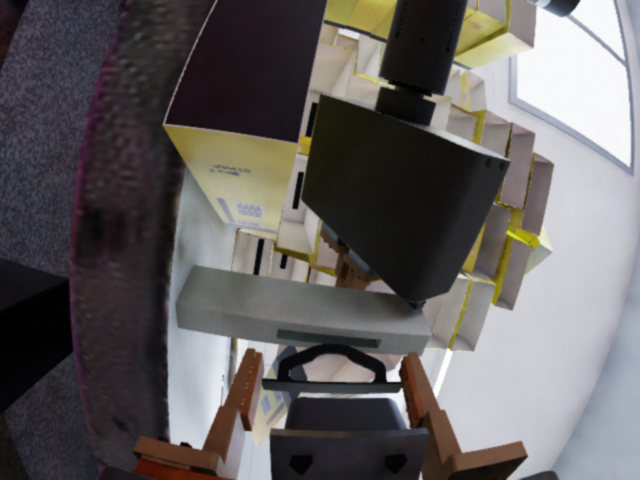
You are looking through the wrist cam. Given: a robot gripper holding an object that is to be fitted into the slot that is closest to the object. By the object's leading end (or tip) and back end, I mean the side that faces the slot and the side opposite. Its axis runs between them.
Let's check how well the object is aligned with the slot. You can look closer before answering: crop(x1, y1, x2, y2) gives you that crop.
crop(200, 240, 410, 450)
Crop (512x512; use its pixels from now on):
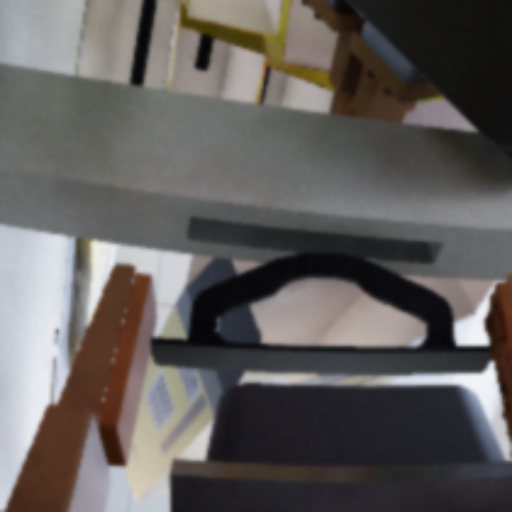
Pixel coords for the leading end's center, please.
(323, 255)
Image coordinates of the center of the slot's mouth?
(317, 243)
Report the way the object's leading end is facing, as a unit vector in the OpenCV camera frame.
[0.03, -0.60, 0.80]
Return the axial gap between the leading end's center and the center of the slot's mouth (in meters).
0.0087 m
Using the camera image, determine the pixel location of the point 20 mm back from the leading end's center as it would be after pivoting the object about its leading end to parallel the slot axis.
(331, 334)
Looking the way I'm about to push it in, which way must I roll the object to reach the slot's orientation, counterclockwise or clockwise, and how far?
Clockwise, 11°.
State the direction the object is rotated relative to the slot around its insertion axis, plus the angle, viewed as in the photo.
counterclockwise, 11°
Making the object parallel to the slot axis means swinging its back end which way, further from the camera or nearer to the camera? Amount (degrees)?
Nearer, 7°
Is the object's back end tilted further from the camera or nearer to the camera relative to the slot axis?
Further
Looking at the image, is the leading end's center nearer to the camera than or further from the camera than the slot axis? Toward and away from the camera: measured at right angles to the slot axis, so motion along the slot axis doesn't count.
Nearer
